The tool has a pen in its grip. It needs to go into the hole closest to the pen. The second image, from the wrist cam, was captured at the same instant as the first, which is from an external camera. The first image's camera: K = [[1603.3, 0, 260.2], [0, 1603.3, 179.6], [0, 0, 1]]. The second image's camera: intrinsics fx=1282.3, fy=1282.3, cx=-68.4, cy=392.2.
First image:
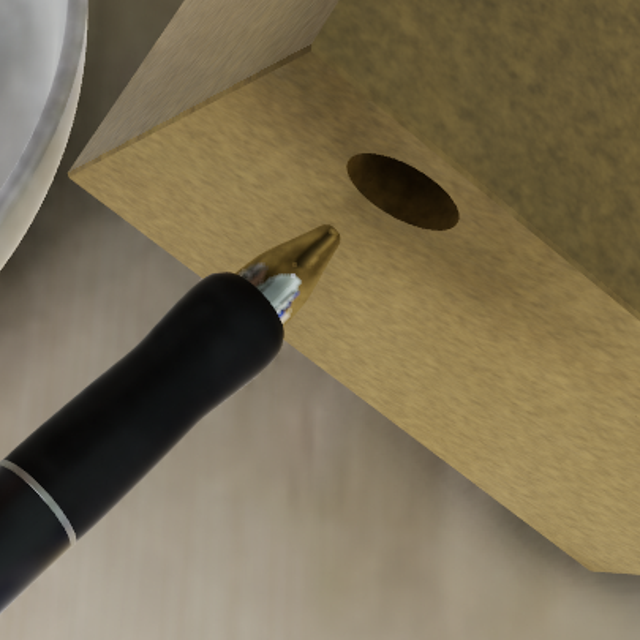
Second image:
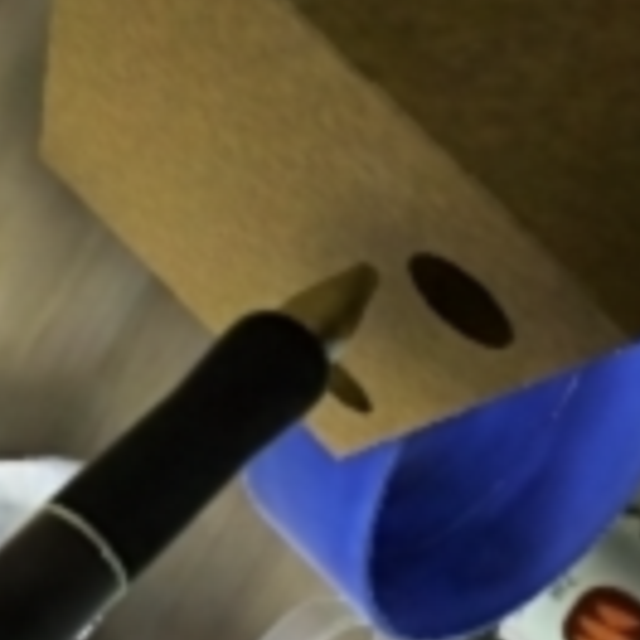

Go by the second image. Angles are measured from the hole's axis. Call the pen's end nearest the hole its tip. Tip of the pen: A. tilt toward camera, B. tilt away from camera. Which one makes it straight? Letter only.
A
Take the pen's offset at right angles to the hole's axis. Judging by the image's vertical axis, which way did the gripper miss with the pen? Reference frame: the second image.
Up
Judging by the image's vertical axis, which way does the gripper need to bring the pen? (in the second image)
Down
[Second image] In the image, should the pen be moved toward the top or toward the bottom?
Bottom
